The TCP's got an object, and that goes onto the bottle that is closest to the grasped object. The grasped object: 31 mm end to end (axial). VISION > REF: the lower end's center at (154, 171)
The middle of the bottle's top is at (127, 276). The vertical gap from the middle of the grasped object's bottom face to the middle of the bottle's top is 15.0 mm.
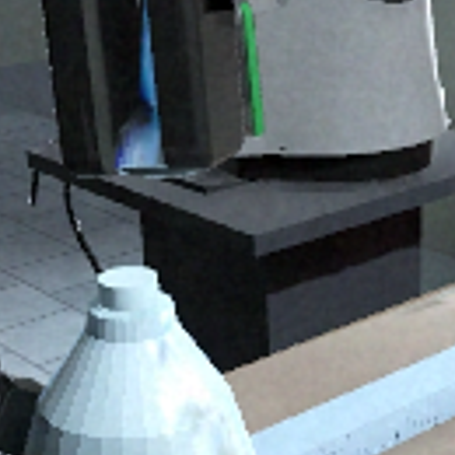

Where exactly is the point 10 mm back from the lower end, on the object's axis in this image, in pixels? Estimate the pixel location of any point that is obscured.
(155, 104)
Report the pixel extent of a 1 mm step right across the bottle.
6.7
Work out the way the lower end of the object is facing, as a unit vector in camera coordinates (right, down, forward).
[0.00, 1.00, -0.01]
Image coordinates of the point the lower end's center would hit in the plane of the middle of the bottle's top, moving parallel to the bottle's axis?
(161, 264)
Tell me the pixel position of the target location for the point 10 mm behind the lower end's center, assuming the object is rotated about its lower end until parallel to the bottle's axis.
(149, 105)
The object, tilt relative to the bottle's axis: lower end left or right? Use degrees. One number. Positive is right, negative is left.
-5
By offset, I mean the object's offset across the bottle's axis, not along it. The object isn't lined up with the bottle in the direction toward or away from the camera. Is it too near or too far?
Too far
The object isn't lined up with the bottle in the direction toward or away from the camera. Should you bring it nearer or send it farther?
Nearer
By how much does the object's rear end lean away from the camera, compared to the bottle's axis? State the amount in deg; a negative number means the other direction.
+24
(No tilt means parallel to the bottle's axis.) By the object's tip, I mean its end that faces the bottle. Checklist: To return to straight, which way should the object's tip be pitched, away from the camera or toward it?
The tip should be pitched 24° away from the camera.
